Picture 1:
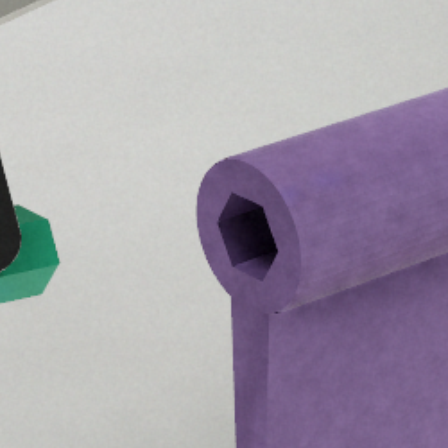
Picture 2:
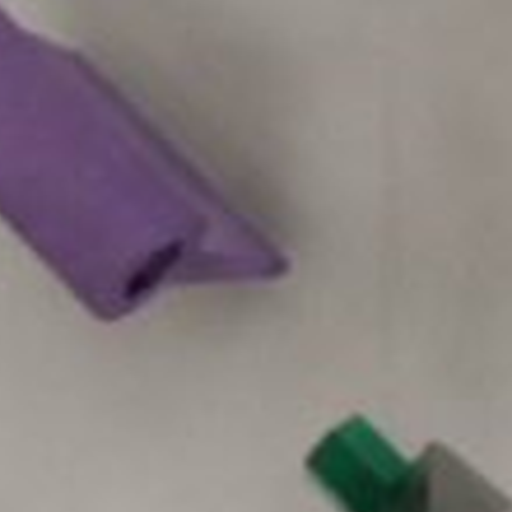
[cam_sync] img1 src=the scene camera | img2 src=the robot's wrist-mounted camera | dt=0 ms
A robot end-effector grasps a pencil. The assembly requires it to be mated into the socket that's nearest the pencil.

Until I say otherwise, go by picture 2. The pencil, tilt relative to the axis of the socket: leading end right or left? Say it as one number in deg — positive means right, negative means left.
0
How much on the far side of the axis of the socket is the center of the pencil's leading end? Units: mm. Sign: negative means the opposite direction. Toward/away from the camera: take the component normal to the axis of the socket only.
-8.0
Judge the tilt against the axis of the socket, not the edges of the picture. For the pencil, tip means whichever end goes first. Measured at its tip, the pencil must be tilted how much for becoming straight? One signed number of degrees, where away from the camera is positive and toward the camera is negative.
-7°
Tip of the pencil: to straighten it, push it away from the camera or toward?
Toward
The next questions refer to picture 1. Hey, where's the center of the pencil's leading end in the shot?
(34, 248)
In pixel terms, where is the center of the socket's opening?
(247, 236)
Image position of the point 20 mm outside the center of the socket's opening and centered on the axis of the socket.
(82, 292)
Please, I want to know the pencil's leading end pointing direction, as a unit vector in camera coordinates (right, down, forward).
[0.83, -0.13, 0.54]
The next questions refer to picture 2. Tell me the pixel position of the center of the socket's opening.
(154, 269)
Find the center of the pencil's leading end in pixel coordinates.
(329, 442)
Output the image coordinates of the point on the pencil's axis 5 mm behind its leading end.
(364, 479)
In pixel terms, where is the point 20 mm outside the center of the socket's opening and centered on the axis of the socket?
(282, 402)
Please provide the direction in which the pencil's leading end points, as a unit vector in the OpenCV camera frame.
[-0.69, -0.65, 0.31]
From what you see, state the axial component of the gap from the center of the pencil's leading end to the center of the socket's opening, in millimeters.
27.2 mm
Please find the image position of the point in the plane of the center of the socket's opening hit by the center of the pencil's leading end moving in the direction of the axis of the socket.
(142, 249)
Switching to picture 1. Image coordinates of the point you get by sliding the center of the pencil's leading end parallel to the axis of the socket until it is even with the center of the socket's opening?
(265, 173)
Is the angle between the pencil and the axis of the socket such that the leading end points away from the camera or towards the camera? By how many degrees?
away, 5°
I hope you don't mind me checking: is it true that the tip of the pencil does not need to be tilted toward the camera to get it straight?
No
